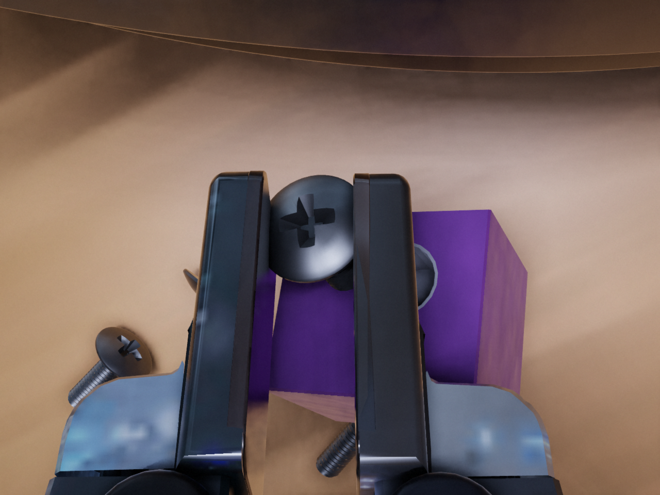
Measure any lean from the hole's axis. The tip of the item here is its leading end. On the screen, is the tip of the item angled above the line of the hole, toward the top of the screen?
No
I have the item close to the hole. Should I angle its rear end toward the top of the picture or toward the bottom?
Bottom
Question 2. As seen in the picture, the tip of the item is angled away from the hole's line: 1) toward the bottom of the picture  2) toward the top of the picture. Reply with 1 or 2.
1
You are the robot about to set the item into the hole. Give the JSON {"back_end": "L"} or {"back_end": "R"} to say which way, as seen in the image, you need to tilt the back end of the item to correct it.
{"back_end": "L"}
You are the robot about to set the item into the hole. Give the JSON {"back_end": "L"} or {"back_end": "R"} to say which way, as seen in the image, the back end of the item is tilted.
{"back_end": "R"}
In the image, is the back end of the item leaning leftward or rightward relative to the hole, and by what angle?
Rightward, 6°
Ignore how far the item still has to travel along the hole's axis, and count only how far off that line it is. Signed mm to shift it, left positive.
-6.4 mm
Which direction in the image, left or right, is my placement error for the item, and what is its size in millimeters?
Left, 6.4 mm
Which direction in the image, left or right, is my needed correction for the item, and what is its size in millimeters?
Right, 6.4 mm
